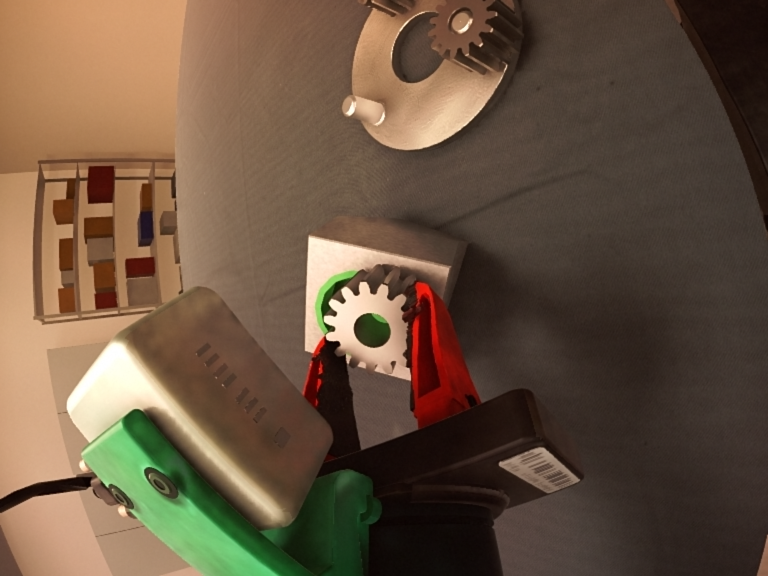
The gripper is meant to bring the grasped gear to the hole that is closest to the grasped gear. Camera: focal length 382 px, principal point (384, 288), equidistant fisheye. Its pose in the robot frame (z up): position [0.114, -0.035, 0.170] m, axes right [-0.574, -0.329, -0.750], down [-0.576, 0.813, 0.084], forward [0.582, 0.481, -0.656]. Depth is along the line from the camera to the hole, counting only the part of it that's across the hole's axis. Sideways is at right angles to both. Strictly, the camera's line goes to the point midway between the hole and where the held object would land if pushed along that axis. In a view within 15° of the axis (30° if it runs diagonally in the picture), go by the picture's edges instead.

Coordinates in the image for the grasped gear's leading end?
(385, 307)

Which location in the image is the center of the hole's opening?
(361, 318)

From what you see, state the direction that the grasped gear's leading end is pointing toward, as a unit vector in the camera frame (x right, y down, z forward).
[0.22, -0.32, 0.92]

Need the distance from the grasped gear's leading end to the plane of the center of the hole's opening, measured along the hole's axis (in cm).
0.3 cm

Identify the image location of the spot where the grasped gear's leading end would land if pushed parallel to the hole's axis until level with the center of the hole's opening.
(387, 304)

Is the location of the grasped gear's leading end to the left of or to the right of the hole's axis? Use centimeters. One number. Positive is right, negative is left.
0.7

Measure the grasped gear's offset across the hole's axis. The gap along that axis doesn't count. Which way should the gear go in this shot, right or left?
It should go left.

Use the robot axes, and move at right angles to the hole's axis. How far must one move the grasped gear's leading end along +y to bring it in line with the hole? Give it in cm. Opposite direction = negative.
1.3

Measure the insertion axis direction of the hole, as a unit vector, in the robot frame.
[0.59, 0.00, -0.81]

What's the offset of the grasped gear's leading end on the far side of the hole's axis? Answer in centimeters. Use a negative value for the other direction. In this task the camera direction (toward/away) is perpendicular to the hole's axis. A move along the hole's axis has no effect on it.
-1.4

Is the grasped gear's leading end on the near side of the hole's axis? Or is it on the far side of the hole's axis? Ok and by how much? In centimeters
Near side, 1.4 cm

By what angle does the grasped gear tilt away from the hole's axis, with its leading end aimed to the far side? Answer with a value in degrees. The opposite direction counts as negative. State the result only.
7

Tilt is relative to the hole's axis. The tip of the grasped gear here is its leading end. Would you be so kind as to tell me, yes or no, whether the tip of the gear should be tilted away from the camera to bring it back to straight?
No

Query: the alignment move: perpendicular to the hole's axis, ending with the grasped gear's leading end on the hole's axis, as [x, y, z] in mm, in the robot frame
[7.2, 13.2, 5.3]

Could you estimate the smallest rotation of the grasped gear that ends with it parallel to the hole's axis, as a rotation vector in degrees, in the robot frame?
[-5, 0, -4]
